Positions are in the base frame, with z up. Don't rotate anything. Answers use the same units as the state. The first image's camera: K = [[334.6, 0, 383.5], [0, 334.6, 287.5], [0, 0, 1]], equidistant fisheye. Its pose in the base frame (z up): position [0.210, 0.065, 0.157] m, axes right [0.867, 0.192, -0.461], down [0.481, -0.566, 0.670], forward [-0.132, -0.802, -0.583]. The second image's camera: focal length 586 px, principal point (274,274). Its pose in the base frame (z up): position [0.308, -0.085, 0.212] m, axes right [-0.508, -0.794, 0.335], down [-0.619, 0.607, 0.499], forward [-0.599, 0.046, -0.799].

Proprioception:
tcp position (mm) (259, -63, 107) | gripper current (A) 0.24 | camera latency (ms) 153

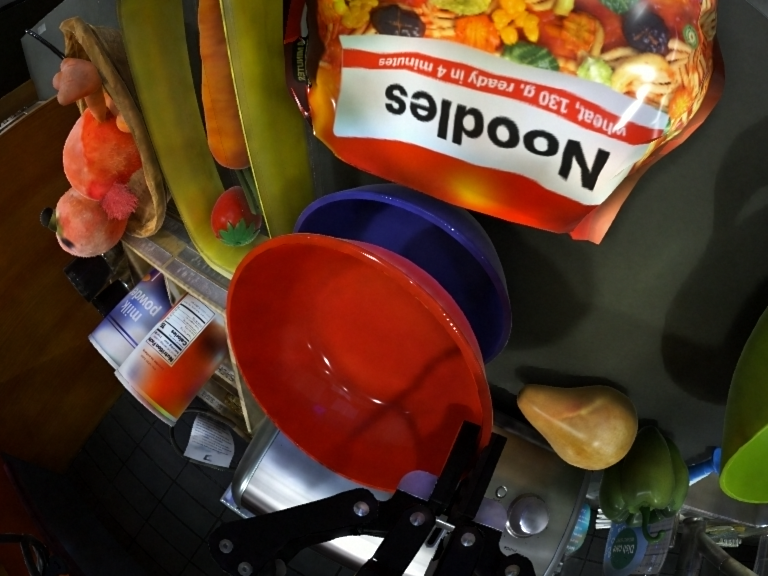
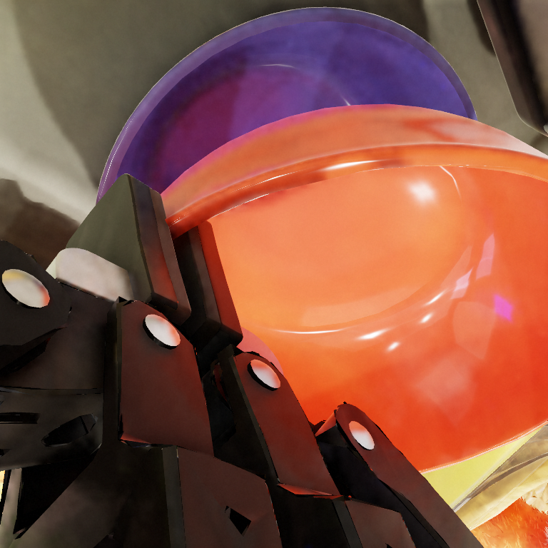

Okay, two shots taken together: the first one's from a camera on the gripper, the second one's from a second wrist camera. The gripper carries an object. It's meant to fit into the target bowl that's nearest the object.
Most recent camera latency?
153 ms

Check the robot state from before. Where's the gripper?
(259, -63, 107)

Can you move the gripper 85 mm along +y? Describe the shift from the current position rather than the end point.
(0, 85, 0)

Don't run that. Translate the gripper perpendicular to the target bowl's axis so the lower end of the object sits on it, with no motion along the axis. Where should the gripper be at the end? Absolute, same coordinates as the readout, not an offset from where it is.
(251, -61, 107)
